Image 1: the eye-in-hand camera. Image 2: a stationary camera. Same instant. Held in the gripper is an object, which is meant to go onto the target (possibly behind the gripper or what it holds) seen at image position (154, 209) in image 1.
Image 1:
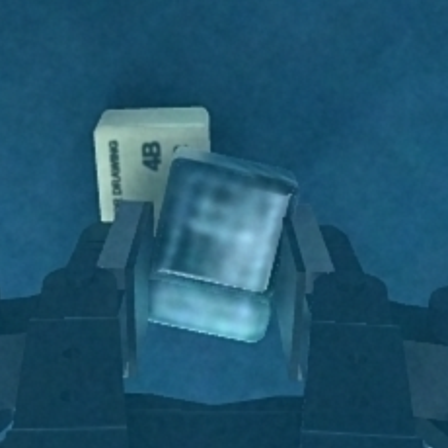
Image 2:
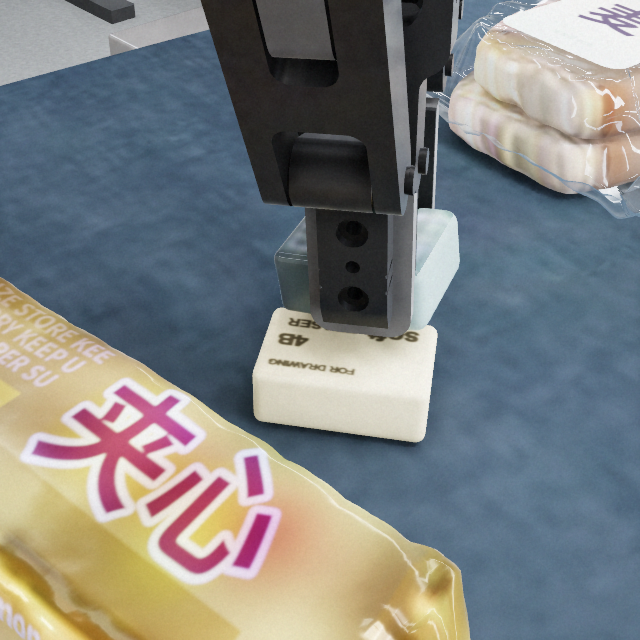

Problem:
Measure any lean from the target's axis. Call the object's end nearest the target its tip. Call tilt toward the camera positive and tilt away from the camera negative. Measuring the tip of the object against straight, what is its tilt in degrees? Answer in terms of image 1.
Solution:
-8.8°

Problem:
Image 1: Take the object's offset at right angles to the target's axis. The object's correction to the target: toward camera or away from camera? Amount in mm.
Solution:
Toward camera, 2 mm.

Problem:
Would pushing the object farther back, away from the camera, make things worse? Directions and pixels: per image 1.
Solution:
Yes

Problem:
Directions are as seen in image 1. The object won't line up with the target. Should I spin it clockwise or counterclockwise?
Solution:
Spin it 14.2° counterclockwise.

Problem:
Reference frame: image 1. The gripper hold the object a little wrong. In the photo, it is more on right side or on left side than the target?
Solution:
Right side
